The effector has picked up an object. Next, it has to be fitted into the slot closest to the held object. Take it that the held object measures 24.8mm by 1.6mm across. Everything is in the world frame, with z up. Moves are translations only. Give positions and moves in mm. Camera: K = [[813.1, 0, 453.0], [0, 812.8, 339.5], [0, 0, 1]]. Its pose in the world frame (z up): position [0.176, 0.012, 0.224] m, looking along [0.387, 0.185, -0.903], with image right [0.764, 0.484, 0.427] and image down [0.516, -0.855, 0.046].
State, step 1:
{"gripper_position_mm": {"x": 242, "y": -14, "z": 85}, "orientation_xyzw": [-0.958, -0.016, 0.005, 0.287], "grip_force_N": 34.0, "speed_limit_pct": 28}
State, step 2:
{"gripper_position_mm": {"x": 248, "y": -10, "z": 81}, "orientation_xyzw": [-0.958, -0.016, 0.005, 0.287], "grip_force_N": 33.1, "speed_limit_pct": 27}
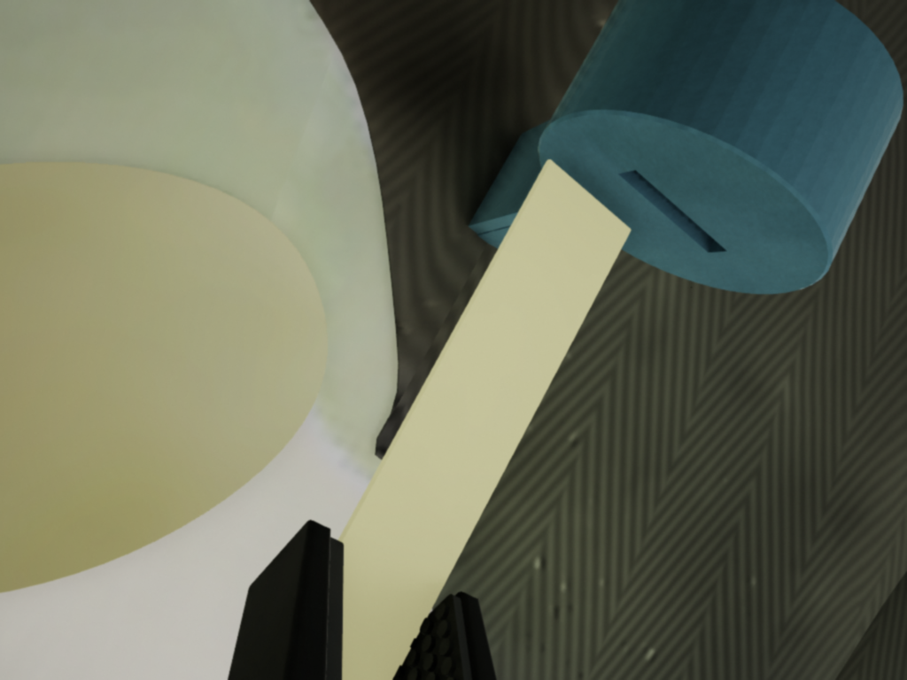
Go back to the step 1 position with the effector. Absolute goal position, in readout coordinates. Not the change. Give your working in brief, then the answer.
Now at {"x": 248, "y": -10, "z": 81}
Move by {"x": -6, "y": -4, "z": 4}
x: 248 - 6 = 242
y: -10 - 4 = -14
z: 81 + 4 = 85
Final answer: {"x": 242, "y": -14, "z": 85}
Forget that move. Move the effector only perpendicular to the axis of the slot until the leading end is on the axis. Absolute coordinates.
{"x": 266, "y": -10, "z": 83}
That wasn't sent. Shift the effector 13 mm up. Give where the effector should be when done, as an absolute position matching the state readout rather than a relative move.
{"x": 248, "y": -10, "z": 94}
